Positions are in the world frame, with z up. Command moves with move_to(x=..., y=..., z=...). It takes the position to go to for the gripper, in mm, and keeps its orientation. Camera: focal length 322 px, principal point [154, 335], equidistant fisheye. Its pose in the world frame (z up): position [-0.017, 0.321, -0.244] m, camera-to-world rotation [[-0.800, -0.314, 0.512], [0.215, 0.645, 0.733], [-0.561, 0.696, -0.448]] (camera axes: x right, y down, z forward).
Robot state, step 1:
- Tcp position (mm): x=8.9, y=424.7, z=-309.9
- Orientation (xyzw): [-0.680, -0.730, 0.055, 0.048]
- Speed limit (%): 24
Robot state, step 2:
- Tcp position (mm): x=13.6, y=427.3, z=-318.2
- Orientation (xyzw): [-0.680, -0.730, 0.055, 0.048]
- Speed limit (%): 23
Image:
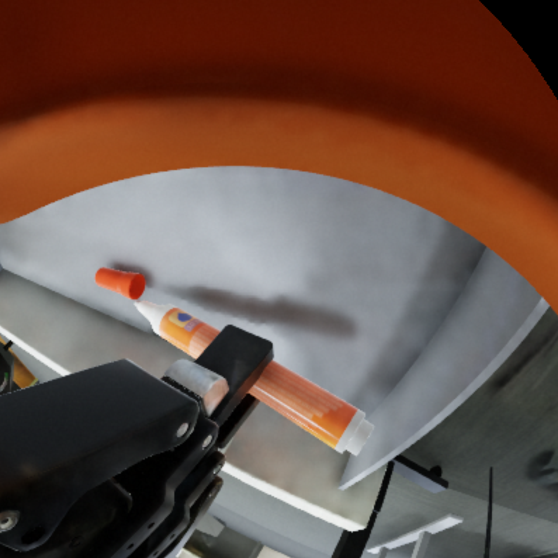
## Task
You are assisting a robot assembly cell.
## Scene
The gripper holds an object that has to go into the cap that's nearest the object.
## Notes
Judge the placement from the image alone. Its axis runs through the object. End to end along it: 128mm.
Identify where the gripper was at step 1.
x=8.9, y=424.7, z=-309.9
